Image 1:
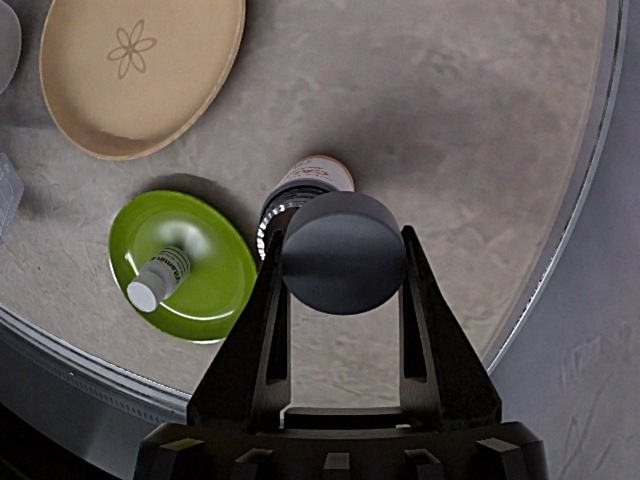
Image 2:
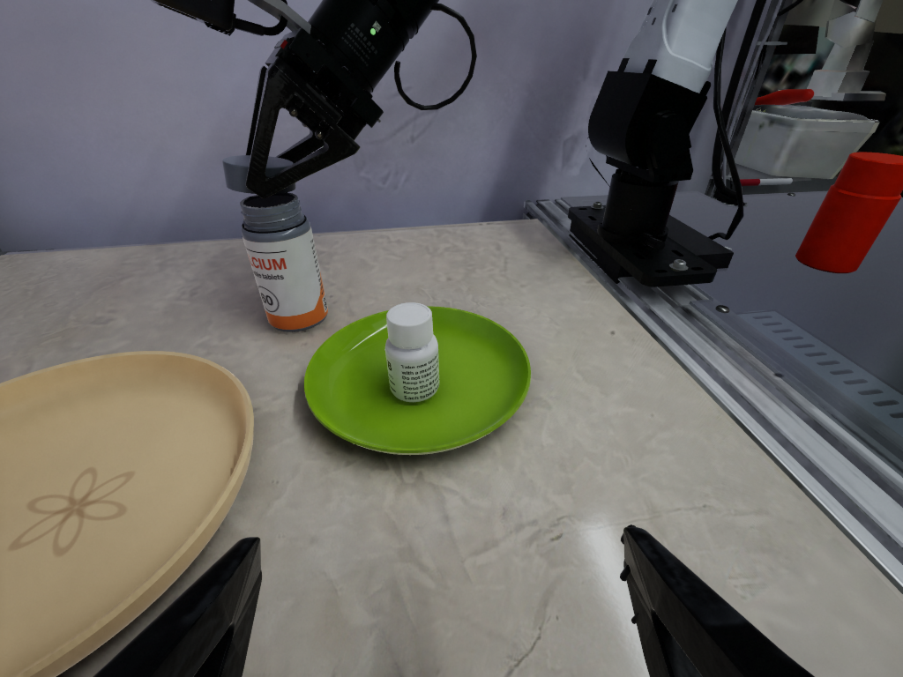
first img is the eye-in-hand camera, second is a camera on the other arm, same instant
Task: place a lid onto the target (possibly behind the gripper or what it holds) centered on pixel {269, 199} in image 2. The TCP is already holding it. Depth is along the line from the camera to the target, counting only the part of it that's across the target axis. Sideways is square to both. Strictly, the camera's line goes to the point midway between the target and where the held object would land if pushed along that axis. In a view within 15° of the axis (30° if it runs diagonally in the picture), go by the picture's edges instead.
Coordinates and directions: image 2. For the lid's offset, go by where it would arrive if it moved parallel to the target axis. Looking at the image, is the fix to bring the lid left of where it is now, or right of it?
The fix is to bring it right.
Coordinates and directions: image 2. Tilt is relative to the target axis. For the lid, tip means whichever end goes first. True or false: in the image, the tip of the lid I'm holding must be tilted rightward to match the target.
True
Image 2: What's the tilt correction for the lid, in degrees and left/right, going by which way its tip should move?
8° right
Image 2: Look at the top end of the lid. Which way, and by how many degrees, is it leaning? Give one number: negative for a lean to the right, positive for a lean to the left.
-8°
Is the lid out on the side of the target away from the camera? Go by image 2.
Yes
